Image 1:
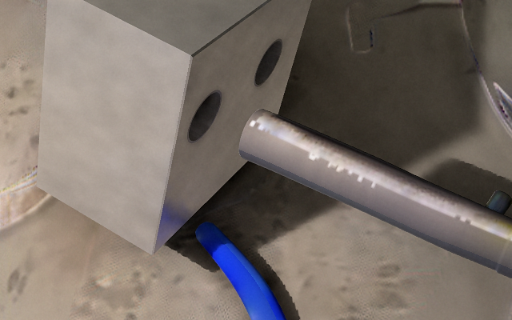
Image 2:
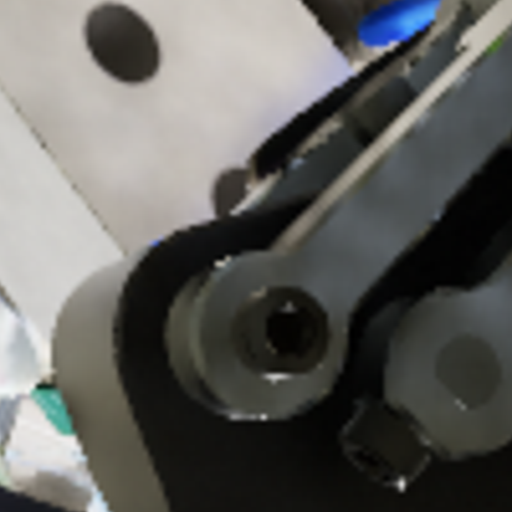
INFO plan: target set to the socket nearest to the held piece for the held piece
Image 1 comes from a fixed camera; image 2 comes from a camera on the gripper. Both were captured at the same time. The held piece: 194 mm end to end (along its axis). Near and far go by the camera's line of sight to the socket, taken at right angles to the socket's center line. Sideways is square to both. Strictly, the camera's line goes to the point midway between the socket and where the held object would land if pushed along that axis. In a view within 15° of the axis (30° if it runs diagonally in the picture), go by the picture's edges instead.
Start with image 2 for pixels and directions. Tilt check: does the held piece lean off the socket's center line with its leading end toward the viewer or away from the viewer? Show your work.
If it were straight, the held piece would be seen about 40° from end-on
It's seen about 35° from end-on
Its rear end leans 40 - 35 = 5° toward the viewer, so its leading end points away from the viewer
Answer: away

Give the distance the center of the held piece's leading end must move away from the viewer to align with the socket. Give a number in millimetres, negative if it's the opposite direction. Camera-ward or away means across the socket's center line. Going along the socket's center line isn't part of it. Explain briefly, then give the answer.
Image 2: leading end at (281, 184), socket at (249, 208)
Image 1: leading end at (251, 133), socket at (204, 117)
Let g be the gap along the axis, d the offset away from image 2's camera, and s the offset downward in image 2
s ≈ -0.4 mm
In image 2 it looks 8.6 mm out along the axis: 0.62 g + 0.78 d = 8.6
In image 1 it looks 15.9 mm out along the axis: 0.94 g + 0.19 d - 0.27 s = 15.9
Solving: g = 17.4 mm, d = -2.8 mm
Answer: +2.8
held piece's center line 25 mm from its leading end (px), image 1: (319, 162)
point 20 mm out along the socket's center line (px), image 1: (255, 143)
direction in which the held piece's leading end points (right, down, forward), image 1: [-0.87, -0.38, 0.30]
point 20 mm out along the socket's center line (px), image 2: (298, 175)
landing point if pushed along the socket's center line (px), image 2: (240, 212)
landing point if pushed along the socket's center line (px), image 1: (207, 109)
